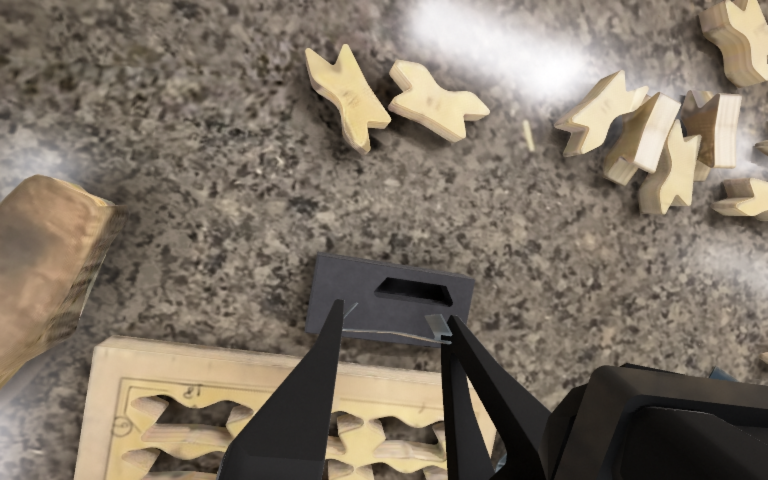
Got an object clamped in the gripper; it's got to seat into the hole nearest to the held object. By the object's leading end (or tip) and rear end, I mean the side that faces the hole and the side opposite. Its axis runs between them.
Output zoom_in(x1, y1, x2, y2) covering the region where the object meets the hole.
zoom_in(210, 170, 520, 480)
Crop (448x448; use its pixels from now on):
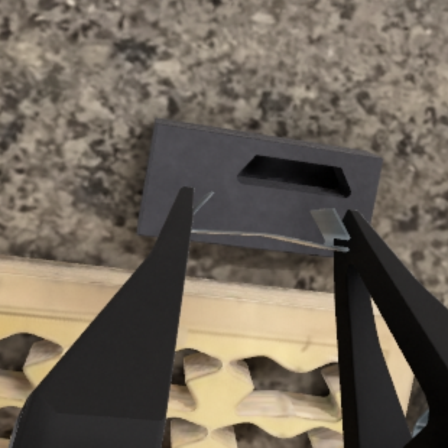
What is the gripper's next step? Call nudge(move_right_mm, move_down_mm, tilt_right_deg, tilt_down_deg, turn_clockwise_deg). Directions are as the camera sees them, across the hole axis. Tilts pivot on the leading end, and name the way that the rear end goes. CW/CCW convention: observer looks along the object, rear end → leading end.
nudge(23.7, -4.0, 0, 18, 0)
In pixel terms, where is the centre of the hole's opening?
(296, 176)
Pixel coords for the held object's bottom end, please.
(256, 221)
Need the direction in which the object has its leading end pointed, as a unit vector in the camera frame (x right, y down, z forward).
[-0.18, 0.22, 0.96]
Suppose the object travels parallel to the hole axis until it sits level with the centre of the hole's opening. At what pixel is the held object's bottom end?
(237, 188)
